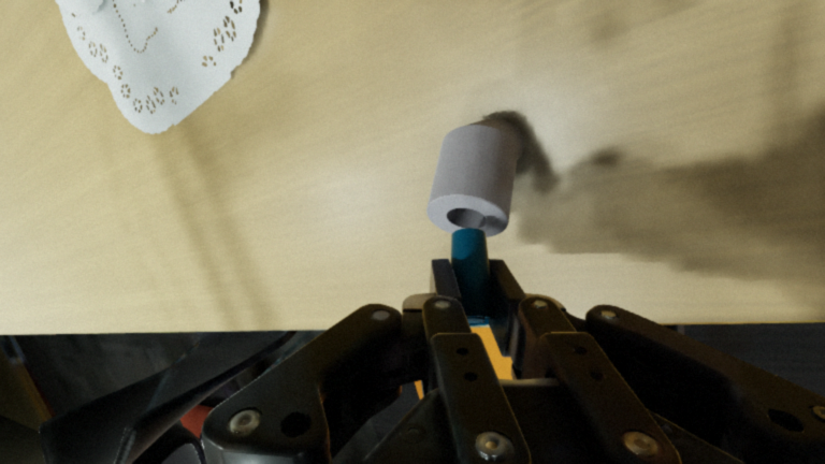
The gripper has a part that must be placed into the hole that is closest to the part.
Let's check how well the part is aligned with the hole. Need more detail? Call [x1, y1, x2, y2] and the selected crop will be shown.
[400, 160, 570, 330]
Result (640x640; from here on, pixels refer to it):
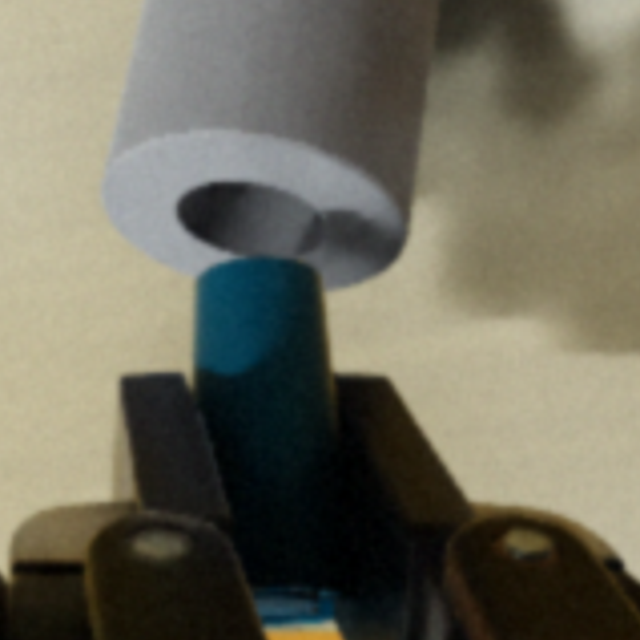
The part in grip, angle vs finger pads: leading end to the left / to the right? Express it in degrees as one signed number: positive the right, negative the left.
1.4
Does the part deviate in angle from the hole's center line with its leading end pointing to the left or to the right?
left
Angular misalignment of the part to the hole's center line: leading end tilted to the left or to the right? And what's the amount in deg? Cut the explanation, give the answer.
left, 11.2 deg
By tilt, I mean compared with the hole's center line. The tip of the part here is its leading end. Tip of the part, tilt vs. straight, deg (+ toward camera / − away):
3.5°
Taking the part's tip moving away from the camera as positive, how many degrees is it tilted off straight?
-3.5°
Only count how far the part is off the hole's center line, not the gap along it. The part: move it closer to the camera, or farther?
Farther
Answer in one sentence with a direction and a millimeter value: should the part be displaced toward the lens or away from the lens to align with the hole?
It should be displaced 3.9 mm away from the lens.
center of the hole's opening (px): (250, 221)
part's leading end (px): (258, 280)
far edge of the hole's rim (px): (244, 256)
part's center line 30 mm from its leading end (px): (268, 555)
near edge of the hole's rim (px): (257, 183)
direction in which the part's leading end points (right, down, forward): [0.02, -0.92, 0.40]
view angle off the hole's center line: 60.7 deg
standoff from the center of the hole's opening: 9.2 mm
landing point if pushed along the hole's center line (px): (271, 207)
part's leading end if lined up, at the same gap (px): (237, 293)
